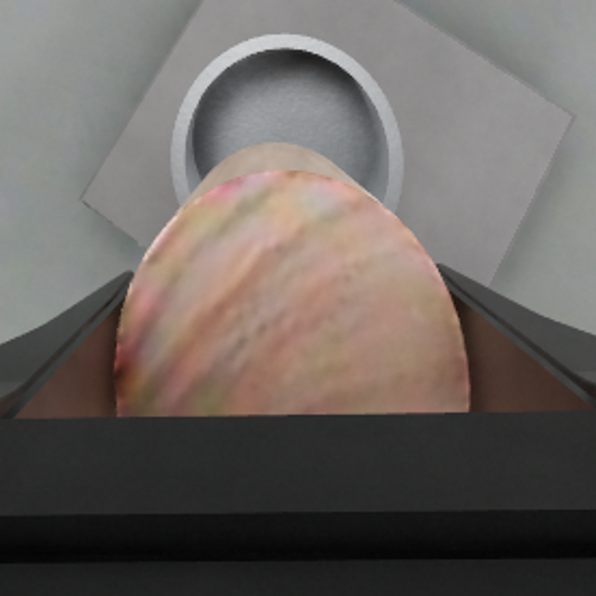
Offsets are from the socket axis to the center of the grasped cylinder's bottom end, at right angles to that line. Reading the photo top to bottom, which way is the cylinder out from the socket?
Toward the bottom
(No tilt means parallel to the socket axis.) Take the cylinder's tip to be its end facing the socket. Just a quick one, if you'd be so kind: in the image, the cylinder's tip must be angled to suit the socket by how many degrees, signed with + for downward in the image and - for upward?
-6°
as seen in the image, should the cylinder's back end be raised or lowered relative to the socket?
it should be lowered.
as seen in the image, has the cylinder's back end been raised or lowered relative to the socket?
it's been raised.
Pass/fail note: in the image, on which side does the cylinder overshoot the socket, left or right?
Left
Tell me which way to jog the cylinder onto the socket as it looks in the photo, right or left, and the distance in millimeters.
Right, 2.2 millimeters
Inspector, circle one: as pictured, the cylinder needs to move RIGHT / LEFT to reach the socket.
Right
